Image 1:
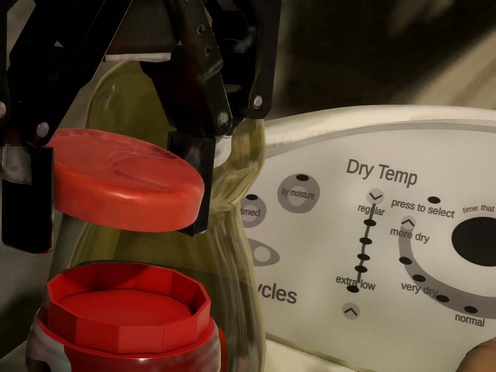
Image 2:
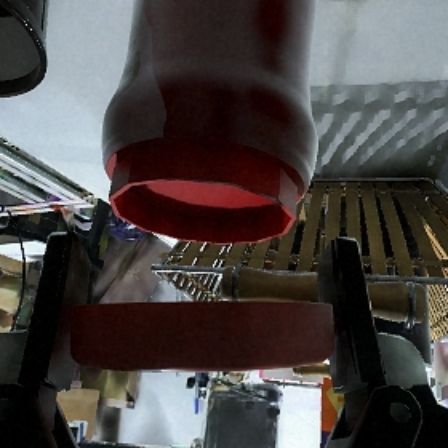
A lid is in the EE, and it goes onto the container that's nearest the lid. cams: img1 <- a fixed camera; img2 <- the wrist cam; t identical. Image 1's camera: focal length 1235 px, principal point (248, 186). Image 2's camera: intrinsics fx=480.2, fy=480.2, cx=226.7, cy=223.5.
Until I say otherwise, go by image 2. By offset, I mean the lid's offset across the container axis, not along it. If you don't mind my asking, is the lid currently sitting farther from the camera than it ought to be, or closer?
closer

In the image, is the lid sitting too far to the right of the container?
Yes

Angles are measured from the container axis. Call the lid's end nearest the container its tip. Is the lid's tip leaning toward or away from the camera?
It's leaning toward the camera.

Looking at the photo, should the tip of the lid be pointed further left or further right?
It should be pointed further right.

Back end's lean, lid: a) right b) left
a

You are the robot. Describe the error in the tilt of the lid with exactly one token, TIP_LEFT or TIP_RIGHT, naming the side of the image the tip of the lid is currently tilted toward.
TIP_LEFT
